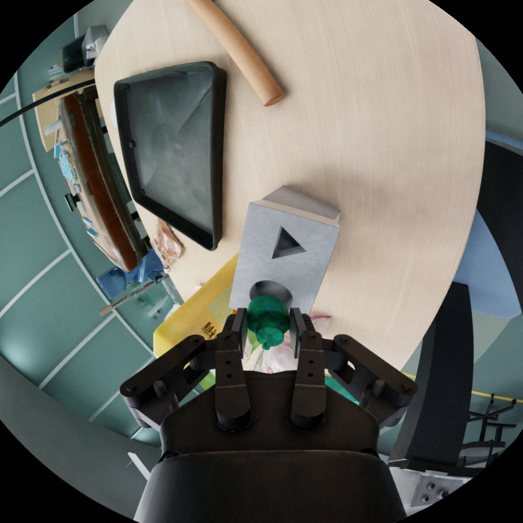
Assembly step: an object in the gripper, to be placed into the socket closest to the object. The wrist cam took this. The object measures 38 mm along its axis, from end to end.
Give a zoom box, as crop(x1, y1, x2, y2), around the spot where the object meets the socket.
crop(220, 240, 320, 340)
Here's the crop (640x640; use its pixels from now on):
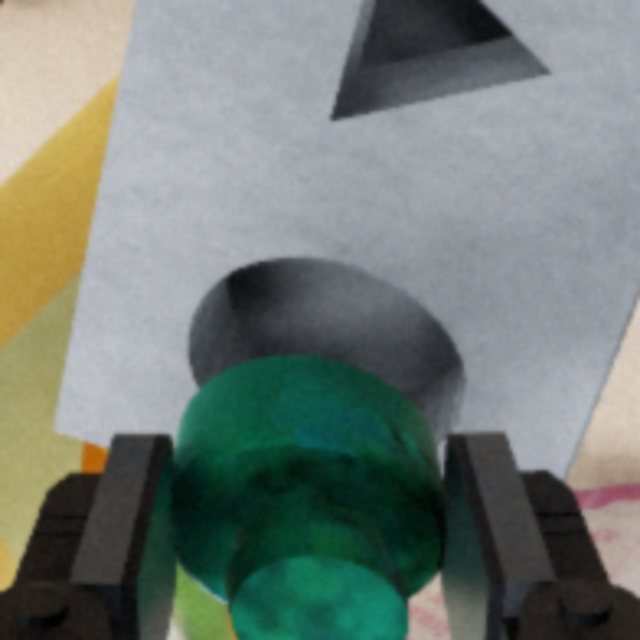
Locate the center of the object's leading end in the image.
(308, 454)
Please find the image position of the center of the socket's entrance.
(325, 370)
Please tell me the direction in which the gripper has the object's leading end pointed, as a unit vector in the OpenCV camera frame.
[-0.01, -0.31, 0.95]
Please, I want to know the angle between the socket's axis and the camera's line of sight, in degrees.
31
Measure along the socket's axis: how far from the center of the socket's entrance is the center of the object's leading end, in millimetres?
13.9 mm
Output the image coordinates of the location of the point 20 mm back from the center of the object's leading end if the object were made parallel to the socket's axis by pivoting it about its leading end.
(276, 542)
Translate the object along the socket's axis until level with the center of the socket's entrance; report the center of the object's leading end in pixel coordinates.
(326, 401)
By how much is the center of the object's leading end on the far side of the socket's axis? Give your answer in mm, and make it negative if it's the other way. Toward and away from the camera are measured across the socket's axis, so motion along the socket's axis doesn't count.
4.9
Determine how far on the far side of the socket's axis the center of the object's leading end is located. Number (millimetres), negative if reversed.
4.9
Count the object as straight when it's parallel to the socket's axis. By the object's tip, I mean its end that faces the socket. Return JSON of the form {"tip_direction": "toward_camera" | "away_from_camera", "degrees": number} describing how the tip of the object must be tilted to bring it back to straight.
{"tip_direction": "toward_camera", "degrees": 6}
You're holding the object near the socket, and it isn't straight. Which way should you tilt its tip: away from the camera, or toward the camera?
toward
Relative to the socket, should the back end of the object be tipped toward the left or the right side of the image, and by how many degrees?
Toward the left side, 12 degrees
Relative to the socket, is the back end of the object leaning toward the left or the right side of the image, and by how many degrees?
Toward the right side, 12 degrees
